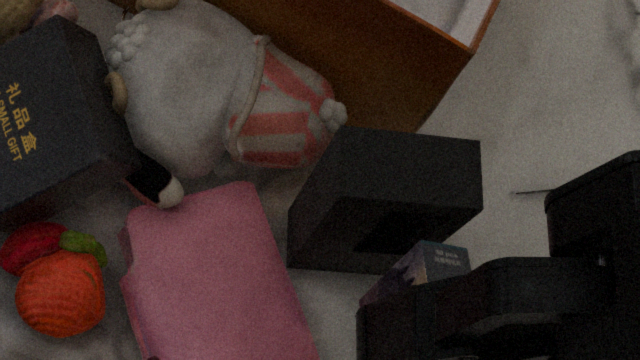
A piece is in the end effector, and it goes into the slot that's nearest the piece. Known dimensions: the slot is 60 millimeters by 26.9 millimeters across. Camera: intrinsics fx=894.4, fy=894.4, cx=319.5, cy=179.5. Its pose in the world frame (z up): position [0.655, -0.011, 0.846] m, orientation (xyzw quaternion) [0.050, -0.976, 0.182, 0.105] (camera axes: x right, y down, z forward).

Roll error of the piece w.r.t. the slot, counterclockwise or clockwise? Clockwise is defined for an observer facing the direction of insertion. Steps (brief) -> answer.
Across its leading end, its midline runs from (387, 270) to (433, 278)
Matched to the slot, that would run from (385, 273) to (435, 275)
So it's rolled about 13° clockwise
Answer: Clockwise
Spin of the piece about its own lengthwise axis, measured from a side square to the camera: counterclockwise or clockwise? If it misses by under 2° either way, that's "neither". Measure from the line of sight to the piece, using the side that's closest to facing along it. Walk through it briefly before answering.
Across its leading end, its midline runs from (387, 270) to (433, 278)
Square to the camera, that would run from (384, 277) to (437, 270)
So it's rolled about 34° clockwise
Answer: Clockwise
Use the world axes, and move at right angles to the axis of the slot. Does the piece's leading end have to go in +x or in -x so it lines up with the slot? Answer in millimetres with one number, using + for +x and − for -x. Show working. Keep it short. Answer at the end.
Move right ≈ -4.9 mm, along [-0.95, -0.04, 0.31]
Move away from the camera ≈ -0.2 mm, along [-0.31, -0.01, -0.95]
x: -4.9 × -0.95 + -0.2 × -0.31 = 4.7 mm
Answer: 4.7
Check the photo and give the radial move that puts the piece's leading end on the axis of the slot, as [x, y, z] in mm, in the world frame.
[4.7, 0.2, -1.3]
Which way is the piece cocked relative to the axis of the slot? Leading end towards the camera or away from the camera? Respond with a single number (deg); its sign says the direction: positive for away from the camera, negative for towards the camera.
13
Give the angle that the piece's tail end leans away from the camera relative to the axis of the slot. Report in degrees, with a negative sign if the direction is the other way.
-13
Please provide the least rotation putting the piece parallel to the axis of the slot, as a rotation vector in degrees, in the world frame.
[-15, -1, -2]
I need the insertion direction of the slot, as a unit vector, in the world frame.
[0.04, -1.00, 0.00]
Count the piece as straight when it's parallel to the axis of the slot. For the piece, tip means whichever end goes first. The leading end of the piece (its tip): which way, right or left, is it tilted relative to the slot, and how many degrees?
Left, 6°
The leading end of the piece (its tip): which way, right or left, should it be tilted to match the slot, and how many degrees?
Right, 6°
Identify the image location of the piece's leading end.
(410, 274)
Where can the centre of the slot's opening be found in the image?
(398, 235)
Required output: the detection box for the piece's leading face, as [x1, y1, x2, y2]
[357, 238, 467, 306]
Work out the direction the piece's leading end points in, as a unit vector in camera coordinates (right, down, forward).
[-0.07, -0.82, 0.57]
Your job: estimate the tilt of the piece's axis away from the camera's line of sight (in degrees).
62°
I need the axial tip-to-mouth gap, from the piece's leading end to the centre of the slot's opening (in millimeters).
17.9 mm
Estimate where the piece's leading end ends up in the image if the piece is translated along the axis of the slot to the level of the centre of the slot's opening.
(409, 235)
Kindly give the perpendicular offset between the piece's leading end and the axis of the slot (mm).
4.9 mm
